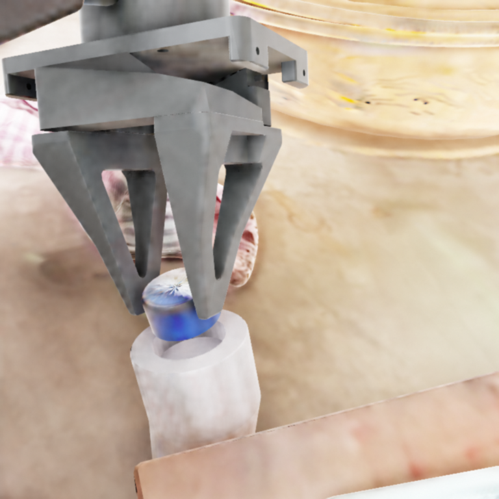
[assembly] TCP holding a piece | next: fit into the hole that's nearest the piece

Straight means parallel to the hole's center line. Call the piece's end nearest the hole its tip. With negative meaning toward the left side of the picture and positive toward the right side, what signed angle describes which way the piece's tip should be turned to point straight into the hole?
-4.8°
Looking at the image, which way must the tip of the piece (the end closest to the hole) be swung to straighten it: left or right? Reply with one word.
left
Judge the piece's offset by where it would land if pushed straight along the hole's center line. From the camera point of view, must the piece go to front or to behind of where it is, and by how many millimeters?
To front, 6.0 mm
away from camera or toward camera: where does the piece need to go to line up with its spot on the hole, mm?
toward camera, 6.0 mm
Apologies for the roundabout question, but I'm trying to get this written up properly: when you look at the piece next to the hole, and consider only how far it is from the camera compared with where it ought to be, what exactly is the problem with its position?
It's too far from the camera
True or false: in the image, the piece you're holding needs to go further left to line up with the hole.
True
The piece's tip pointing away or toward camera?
away
